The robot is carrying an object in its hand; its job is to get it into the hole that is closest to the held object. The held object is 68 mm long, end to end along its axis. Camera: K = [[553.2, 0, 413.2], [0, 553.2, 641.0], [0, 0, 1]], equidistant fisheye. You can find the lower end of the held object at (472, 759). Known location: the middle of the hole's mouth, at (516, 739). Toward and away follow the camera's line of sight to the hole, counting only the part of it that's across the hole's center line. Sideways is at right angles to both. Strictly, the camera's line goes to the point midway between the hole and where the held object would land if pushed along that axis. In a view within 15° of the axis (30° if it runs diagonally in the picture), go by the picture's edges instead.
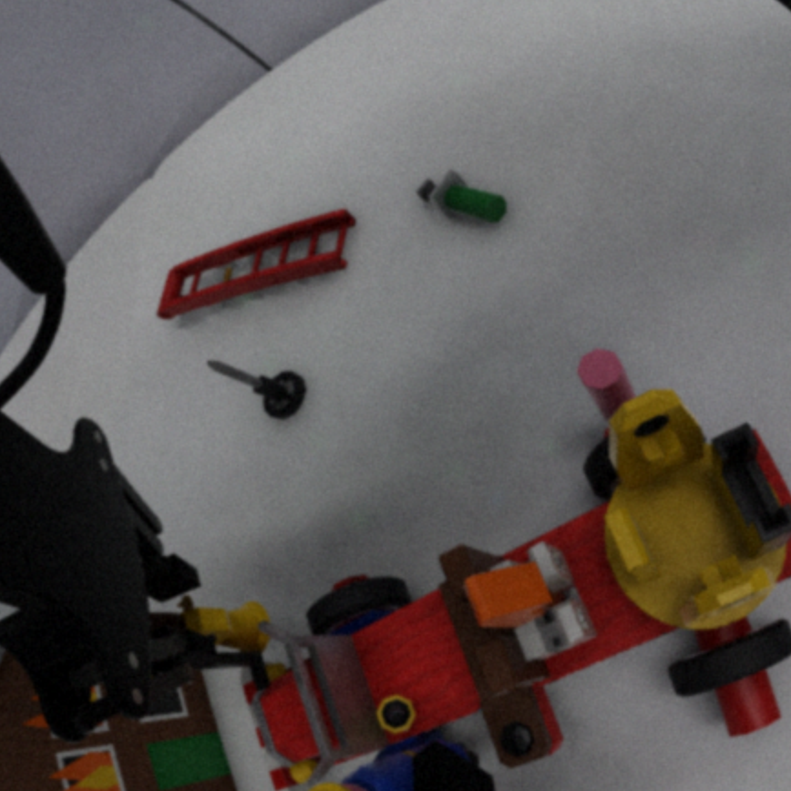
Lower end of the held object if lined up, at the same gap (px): (468, 764)

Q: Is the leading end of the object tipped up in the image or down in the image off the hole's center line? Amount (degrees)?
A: 1° down
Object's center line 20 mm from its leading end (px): (438, 775)

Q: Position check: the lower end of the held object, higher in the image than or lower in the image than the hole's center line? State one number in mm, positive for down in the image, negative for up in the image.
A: -0.8
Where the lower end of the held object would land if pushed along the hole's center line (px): (520, 735)
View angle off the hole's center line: 23°
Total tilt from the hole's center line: 1°
